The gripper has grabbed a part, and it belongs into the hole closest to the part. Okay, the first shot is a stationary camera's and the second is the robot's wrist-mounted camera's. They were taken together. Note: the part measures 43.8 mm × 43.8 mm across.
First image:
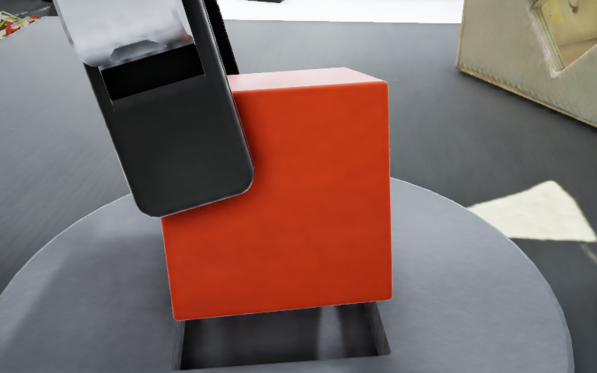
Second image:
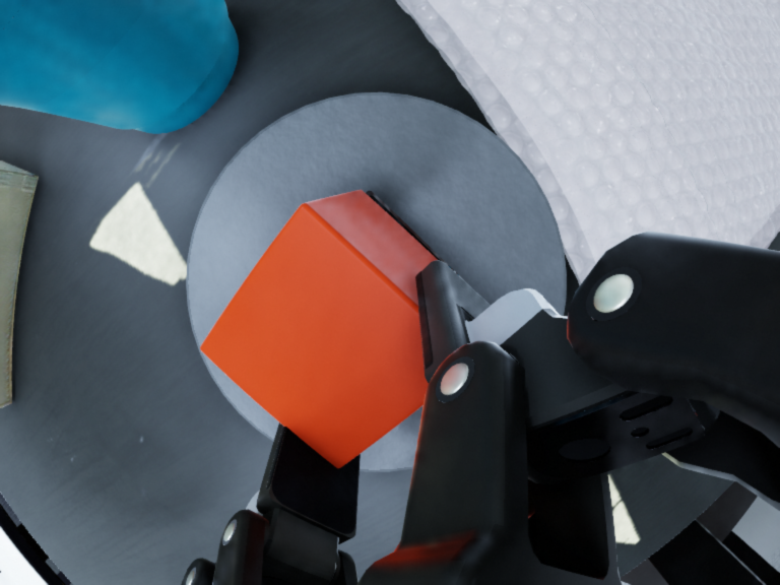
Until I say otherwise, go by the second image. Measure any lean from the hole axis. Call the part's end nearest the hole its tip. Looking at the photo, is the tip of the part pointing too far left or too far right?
It's pointing too far right.
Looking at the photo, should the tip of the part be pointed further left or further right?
It should be pointed further left.
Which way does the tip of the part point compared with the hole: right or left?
Right
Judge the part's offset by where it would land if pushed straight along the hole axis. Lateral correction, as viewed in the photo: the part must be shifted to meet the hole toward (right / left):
Right
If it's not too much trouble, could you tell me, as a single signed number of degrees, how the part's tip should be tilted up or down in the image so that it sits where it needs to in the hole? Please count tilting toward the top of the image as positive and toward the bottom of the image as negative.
-12°
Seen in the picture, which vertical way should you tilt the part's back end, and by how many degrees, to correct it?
Up, 12°
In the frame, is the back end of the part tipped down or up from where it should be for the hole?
down
